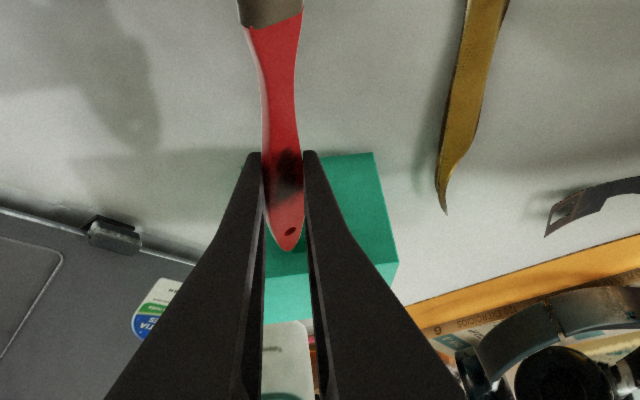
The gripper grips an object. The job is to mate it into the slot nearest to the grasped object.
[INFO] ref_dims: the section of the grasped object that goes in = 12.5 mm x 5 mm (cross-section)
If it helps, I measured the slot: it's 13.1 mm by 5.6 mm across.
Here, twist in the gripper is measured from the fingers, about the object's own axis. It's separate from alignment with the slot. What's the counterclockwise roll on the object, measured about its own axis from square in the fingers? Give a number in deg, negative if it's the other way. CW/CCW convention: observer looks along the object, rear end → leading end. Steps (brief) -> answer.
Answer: Across its leading end, its midline runs from [282, 248] to [292, 242]
Square in the fingers, that would run from [281, 245] to [293, 245]
So it's rolled about 29° counterclockwise
Final answer: 29

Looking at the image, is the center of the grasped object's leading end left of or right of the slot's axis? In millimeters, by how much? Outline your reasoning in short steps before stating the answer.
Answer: Leading end at [287, 245], slot at [307, 244]
Gap along the axis ≈ 2.1 mm
Pushed straight in, it lands at [287, 248]
Its miss has a component of 20.3 px left
Scale that way ≈ 2.89 px/mm
Offset = 20.3 / 2.89 = 7.0 mm
Final answer: Left, 7.0 mm

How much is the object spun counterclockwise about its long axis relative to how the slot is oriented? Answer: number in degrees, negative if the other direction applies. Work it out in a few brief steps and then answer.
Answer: Across its leading end, its midline runs from [282, 248] to [292, 242]
Matched to the slot, that would run from [281, 246] to [293, 244]
So it's rolled about 24° counterclockwise
Final answer: 24

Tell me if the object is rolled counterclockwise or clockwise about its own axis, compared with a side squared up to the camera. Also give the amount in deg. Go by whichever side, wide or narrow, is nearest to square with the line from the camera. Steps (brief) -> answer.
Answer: Across its leading end, its midline runs from [282, 248] to [292, 242]
Square to the camera, that would run from [281, 245] to [293, 244]
So it's rolled about 26° counterclockwise
Final answer: Counterclockwise, 26°

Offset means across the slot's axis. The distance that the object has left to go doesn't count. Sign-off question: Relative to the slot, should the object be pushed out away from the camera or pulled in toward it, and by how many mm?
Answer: Out away from the camera, 0.8 mm

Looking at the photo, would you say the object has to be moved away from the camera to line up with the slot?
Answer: Yes

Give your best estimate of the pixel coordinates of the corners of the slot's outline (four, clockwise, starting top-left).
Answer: [288, 239], [325, 235], [327, 249], [289, 254]

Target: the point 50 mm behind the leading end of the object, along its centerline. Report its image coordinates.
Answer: [281, 160]

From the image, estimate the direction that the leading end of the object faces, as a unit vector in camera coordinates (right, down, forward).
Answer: [-0.02, 0.51, 0.86]

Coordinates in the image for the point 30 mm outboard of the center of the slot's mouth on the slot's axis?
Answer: [307, 200]

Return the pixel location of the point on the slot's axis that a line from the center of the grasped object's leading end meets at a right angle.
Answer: [307, 241]
